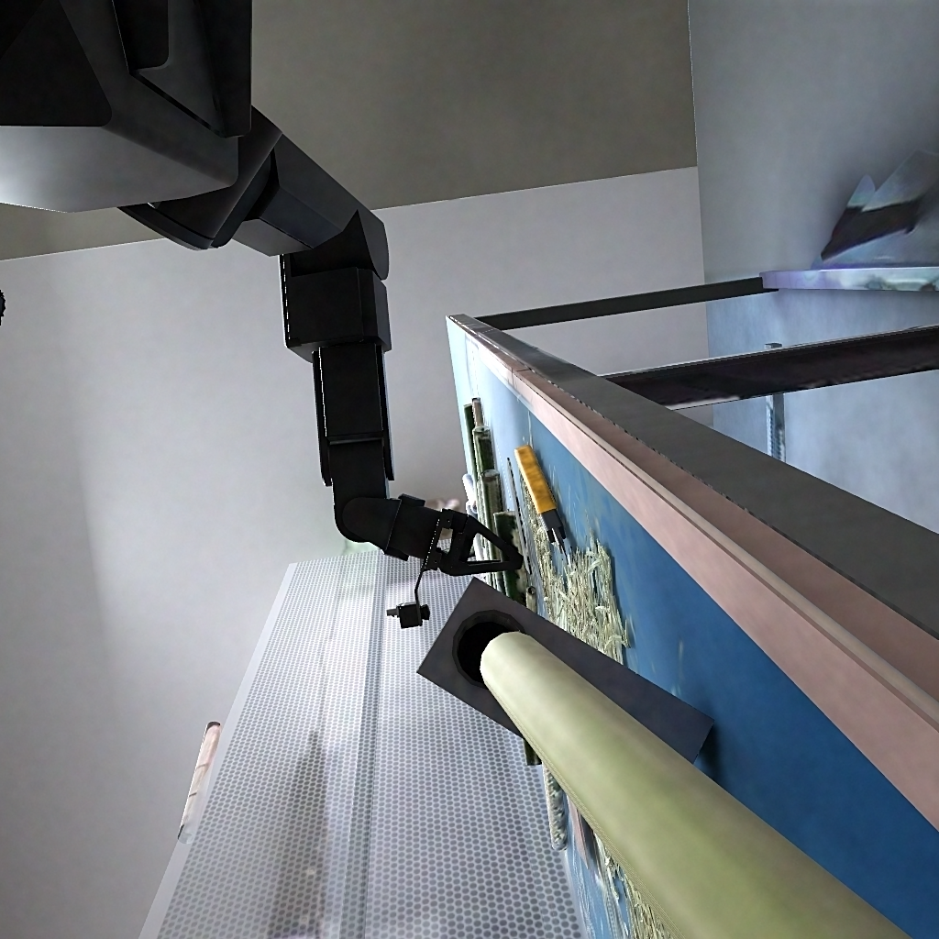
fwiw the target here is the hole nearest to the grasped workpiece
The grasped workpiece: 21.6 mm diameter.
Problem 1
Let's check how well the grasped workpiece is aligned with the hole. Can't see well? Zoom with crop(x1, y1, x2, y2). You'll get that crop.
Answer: crop(400, 570, 600, 770)
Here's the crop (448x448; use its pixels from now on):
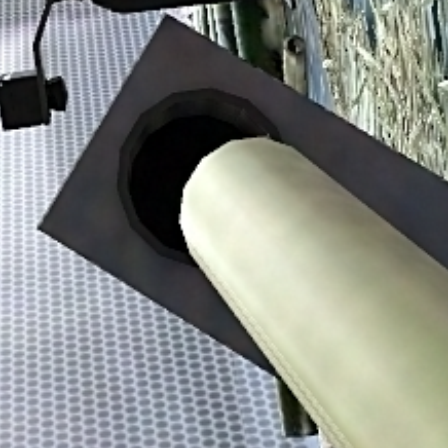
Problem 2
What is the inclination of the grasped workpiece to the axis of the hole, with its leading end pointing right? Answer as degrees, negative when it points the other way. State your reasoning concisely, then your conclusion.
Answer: Leading end at (252, 211)
50 mm back along its center line: (350, 312)
If it were straight, that would be at (277, 202)
The difference has a component of 72.0 px right
At about 8.61 px/mm, that's 72.0 / 8.61 = 8.4 mm
Its tail end leans asin(8.4 / 50) = 10° that way, so its leading end points left
=> -10
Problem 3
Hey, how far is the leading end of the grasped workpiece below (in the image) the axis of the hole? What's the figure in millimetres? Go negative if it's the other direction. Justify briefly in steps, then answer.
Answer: Leading end at (252, 211), hole at (204, 176)
Gap along the axis ≈ 29.4 mm
Pushed straight in, it lands at (242, 215)
Its miss has a component of 38.9 px down in the image
Scale that way ≈ 6.39 px/mm
Offset = 38.9 / 6.39 = 6.1 mm
=> 6.1
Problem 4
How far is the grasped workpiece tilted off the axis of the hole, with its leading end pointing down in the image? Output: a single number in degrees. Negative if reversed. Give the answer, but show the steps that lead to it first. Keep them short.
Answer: Leading end at (252, 211)
50 mm back along its center line: (350, 312)
If it were straight, that would be at (277, 202)
The difference has a component of 109.7 px down in the image
At about 8.95 px/mm, that's 109.7 / 8.95 = 12.3 mm
Its tail end leans asin(12.3 / 50) = 14° that way, so its leading end points up in the image
=> -14
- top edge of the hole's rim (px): (203, 97)
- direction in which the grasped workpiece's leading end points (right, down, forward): [-0.17, 0.02, 0.99]
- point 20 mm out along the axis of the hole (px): (208, 171)
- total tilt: 17°
